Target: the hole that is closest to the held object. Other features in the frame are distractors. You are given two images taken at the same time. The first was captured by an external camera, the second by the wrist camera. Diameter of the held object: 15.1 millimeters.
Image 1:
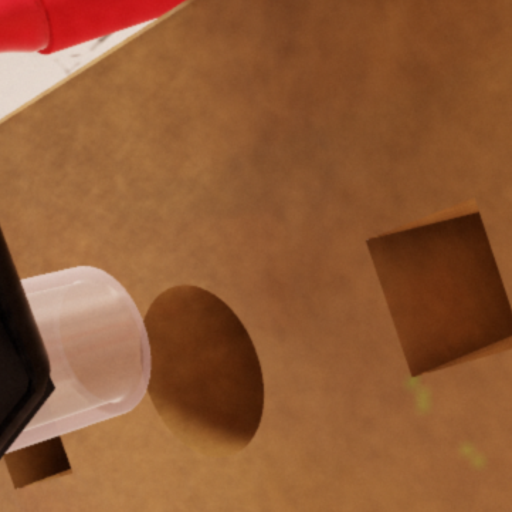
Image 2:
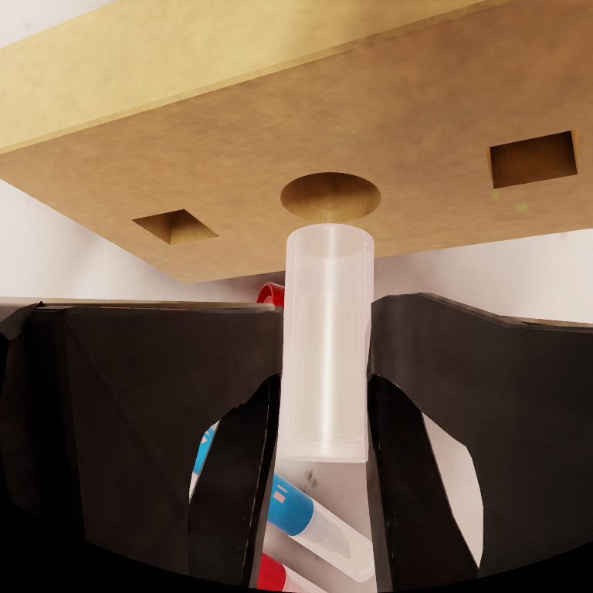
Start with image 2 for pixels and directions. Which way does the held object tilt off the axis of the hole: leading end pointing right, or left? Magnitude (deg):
Right, 0.2°

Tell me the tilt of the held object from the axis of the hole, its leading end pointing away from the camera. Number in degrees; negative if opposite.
-0.3

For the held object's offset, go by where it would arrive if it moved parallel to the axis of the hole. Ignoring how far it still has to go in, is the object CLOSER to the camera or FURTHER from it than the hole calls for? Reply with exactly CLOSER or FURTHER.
CLOSER

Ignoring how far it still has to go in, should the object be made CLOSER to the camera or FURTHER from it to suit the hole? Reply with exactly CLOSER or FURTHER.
FURTHER
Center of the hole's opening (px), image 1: (199, 372)
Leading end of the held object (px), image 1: (100, 340)
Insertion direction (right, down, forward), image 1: [0.53, -0.22, 0.82]
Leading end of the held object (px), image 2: (330, 242)
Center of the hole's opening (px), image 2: (330, 199)
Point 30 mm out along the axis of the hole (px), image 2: (327, 351)
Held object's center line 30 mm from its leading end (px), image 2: (326, 417)
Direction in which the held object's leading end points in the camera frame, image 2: [0.04, -0.94, 0.32]
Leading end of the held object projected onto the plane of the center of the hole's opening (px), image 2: (331, 181)
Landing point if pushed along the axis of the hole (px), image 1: (195, 314)

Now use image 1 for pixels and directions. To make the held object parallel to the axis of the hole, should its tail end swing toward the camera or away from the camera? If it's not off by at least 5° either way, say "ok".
ok

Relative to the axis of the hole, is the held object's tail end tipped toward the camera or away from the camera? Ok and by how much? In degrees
Away, 0.3°
